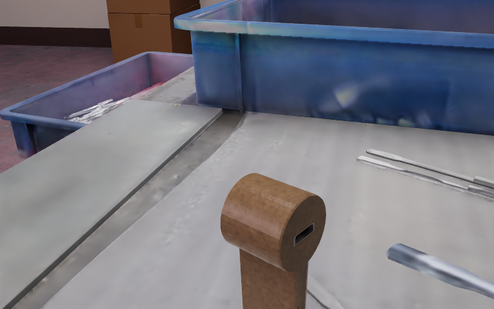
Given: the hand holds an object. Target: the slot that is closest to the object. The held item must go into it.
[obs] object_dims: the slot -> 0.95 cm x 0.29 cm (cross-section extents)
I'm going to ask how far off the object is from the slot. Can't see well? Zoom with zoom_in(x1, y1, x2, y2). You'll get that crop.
zoom_in(194, 9, 494, 309)
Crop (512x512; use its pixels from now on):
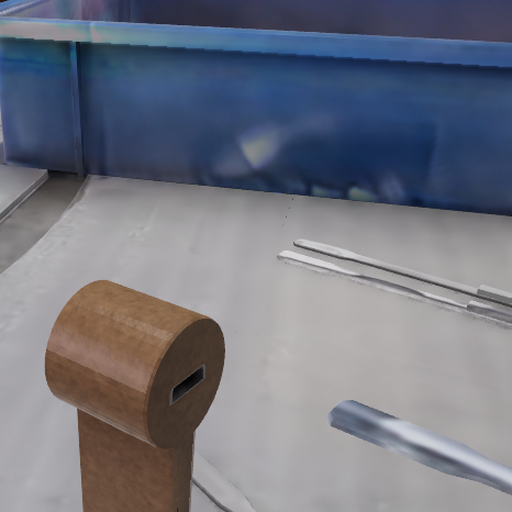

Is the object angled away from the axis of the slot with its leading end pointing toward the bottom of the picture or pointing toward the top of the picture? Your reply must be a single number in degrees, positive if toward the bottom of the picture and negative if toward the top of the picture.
0

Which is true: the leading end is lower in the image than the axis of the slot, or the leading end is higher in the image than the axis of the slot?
higher

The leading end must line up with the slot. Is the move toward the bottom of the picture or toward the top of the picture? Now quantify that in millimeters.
down, 5.4 mm

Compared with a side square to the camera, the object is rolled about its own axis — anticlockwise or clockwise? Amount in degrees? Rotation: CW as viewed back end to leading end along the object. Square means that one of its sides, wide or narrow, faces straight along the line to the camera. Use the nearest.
anticlockwise, 34°
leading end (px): (334, 409)
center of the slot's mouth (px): (188, 383)
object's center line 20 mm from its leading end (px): (462, 460)
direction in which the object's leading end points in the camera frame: [-0.76, -0.26, 0.59]
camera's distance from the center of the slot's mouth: 15.1 cm
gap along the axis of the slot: 25.5 mm
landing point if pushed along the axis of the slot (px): (200, 355)
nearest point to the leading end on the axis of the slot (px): (321, 440)
